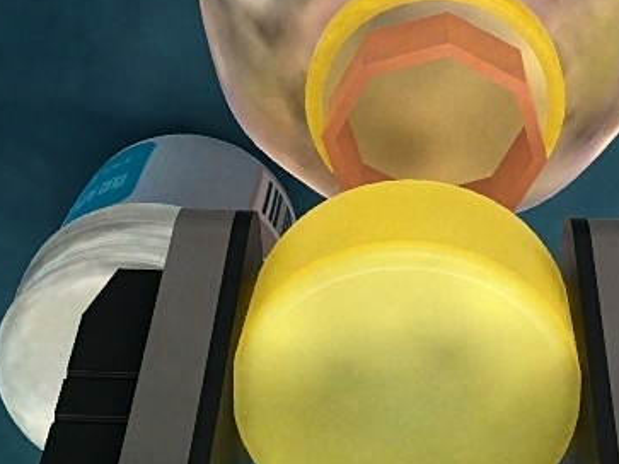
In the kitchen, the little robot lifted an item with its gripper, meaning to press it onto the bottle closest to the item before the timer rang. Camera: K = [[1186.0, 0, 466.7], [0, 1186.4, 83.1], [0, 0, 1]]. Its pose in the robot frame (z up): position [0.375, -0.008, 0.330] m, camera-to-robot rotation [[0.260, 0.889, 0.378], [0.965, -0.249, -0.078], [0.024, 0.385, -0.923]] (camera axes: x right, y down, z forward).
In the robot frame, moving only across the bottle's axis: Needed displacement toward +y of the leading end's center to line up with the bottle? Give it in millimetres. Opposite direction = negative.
4.3

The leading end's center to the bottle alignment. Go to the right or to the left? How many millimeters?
2.1 mm right

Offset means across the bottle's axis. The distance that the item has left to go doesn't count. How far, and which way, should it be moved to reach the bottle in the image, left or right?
2.1 mm right

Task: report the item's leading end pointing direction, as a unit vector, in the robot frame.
[0.02, 0.00, -1.00]

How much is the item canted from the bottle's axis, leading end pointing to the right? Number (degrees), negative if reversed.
1

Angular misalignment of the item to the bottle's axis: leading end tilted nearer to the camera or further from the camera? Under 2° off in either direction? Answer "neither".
neither

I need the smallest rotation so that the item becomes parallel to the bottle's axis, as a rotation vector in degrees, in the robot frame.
[0, 1, 0]

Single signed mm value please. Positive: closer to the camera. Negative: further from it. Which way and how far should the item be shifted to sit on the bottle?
7.8

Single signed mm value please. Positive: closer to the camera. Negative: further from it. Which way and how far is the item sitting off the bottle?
-7.8

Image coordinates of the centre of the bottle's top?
(435, 148)

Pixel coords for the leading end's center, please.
(411, 315)

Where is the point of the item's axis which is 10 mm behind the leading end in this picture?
(407, 379)

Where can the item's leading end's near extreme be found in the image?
(413, 173)

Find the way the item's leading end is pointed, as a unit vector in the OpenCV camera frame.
[-0.01, -0.37, 0.93]

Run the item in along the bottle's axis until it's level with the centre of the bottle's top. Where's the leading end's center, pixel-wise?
(414, 213)

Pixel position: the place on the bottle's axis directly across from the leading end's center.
(435, 242)

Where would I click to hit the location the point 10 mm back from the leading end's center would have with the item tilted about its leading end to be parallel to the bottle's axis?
(408, 381)
